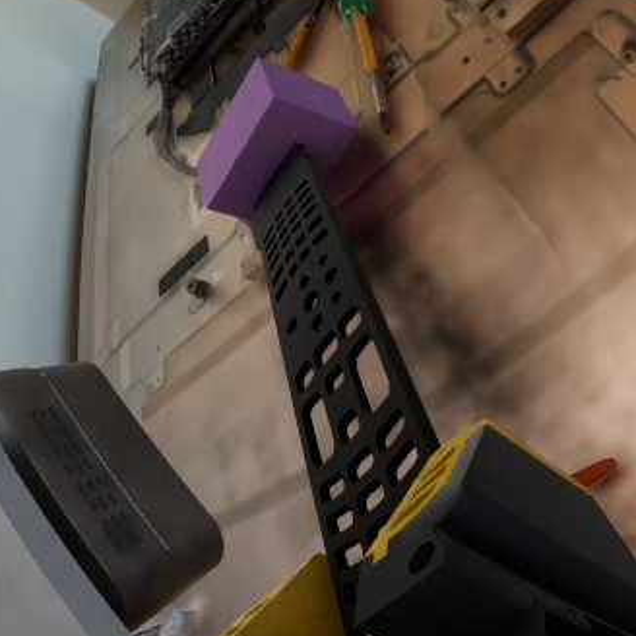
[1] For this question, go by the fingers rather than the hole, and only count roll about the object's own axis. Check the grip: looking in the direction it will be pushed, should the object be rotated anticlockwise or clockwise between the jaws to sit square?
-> It should be rotated clockwise between the jaws.

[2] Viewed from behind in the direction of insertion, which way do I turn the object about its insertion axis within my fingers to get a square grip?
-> Clockwise

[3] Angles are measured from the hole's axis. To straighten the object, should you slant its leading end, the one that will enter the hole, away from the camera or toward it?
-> toward

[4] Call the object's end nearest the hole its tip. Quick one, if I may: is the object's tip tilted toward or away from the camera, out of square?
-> Away

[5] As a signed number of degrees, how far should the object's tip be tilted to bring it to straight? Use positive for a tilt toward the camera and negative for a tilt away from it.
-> +14°

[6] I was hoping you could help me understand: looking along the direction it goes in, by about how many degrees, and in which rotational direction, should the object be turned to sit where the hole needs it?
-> 5° counterclockwise

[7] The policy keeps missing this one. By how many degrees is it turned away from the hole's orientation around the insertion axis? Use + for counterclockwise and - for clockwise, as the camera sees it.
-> -5°
